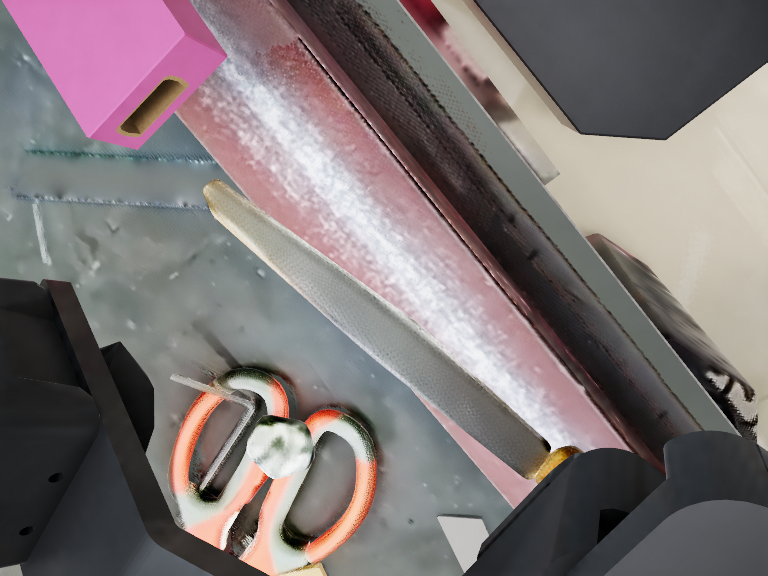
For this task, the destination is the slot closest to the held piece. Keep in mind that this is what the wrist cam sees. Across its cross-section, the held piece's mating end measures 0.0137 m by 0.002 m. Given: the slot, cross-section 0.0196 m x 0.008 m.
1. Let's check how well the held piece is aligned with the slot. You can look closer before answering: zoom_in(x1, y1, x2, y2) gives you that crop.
zoom_in(50, 0, 390, 340)
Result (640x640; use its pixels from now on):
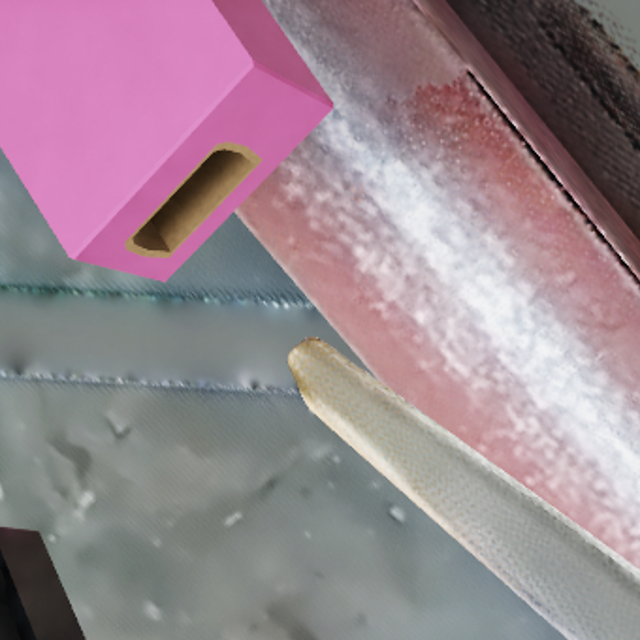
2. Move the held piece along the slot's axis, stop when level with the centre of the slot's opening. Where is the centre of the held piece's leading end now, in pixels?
(199, 208)
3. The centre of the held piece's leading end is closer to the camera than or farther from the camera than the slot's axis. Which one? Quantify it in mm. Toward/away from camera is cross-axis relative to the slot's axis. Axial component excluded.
2.0 mm farther
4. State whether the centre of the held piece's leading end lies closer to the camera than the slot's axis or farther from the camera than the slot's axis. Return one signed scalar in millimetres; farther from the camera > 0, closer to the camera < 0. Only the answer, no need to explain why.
2.0
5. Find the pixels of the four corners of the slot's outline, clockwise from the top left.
(220, 144), (258, 161), (167, 255), (126, 243)
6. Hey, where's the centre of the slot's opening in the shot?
(192, 202)
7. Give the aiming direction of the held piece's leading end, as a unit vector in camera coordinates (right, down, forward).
[-0.77, -0.62, 0.17]
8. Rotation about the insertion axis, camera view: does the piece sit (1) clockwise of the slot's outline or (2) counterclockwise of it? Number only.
2
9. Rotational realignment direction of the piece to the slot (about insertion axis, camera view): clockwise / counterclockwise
clockwise
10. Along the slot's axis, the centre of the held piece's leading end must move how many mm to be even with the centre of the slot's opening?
25.1 mm
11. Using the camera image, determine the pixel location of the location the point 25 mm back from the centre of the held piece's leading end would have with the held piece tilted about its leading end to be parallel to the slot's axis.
(388, 497)
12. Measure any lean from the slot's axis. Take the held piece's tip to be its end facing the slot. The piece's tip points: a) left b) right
a
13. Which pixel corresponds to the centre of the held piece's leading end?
(291, 349)
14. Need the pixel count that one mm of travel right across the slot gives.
7.4
